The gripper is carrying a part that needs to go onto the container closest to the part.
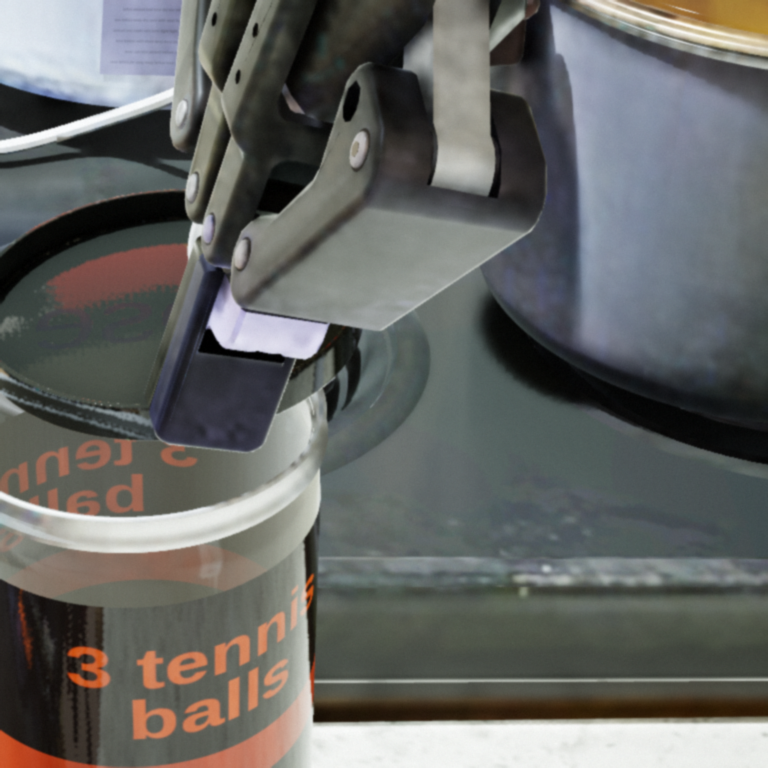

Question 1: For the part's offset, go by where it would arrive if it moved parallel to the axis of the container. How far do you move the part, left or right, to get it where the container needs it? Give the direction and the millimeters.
8 mm left

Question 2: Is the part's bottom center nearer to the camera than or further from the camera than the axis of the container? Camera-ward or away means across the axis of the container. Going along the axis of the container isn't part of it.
further

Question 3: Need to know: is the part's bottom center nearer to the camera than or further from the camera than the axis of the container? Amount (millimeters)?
further, 15 mm

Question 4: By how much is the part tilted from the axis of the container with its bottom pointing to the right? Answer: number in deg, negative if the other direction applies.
4.1

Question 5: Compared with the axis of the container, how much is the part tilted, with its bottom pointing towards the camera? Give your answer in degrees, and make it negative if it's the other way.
-2.8
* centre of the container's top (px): [132, 404]
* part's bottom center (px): [171, 323]
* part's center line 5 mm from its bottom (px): [169, 302]
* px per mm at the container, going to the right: 5.2
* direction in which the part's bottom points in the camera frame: [0.02, 0.80, 0.60]
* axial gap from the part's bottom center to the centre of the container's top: 9 mm
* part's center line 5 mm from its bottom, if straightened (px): [171, 302]
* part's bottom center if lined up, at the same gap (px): [131, 365]
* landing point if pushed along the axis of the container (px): [172, 361]
